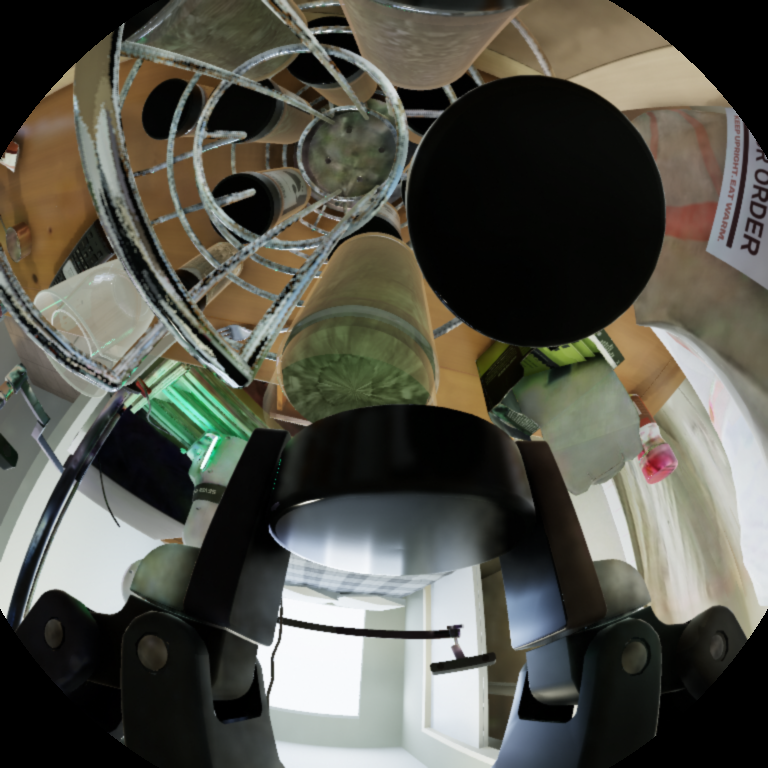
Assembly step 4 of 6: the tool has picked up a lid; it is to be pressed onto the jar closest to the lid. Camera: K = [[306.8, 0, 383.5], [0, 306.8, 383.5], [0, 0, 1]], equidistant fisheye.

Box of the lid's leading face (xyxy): [280, 402, 521, 529]
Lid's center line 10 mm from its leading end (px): [400, 536]
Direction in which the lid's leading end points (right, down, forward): [0.03, -0.67, 0.74]
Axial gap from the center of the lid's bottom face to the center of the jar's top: 26.9 mm

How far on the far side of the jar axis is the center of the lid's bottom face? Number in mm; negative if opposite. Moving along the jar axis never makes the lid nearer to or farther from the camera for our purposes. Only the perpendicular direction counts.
-1.4

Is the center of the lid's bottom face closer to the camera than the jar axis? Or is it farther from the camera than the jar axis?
Closer
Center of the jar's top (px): [354, 390]
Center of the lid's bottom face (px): [400, 486]
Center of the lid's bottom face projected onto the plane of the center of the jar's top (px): [400, 390]
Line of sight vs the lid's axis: 61°
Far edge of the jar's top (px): [354, 437]
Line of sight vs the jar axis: 43°
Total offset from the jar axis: 11.4 mm
